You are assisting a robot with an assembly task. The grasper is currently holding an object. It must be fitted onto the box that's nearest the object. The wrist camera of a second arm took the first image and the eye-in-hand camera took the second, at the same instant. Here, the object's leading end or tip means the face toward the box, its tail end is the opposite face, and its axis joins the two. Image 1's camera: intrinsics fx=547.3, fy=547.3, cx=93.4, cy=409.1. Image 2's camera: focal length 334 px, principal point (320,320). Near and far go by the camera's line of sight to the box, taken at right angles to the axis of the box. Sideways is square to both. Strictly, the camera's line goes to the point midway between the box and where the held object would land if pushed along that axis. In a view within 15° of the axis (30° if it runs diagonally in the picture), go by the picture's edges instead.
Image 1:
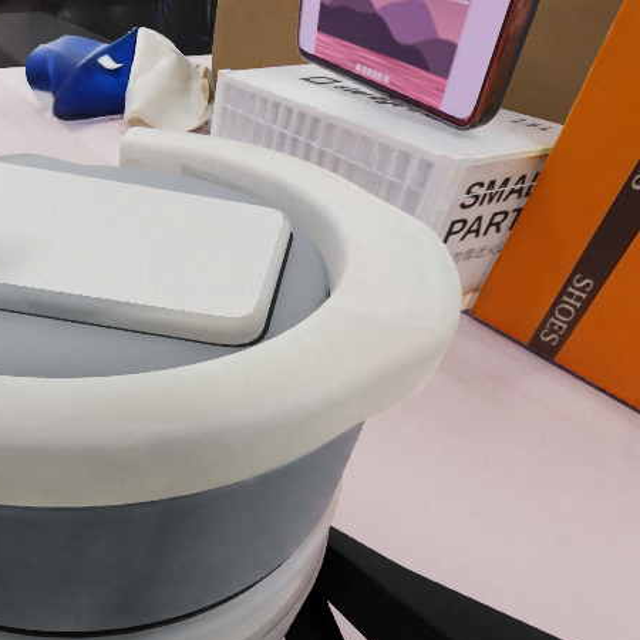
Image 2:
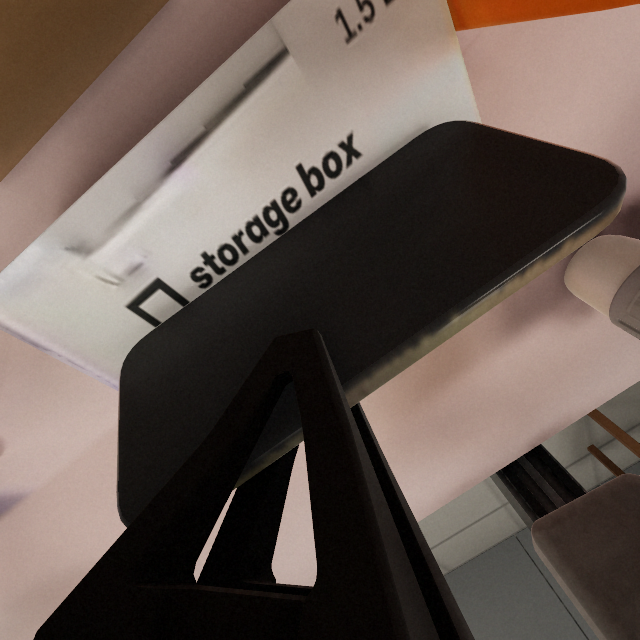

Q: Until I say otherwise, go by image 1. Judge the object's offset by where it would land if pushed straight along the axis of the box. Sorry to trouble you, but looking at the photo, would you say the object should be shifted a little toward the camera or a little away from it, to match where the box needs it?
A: away

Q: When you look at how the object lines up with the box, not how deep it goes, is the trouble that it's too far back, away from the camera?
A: No

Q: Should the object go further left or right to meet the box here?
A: right

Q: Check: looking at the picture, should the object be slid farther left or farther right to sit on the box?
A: Farther right

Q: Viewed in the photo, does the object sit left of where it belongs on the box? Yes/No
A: Yes

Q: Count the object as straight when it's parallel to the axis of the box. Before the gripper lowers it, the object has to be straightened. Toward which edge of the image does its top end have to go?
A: Right

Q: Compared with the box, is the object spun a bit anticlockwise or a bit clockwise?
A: clockwise

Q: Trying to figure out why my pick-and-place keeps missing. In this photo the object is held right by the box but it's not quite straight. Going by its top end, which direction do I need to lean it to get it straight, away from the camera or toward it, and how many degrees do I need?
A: Away from the camera, 9°

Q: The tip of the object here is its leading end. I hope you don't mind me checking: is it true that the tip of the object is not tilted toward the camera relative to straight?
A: Yes
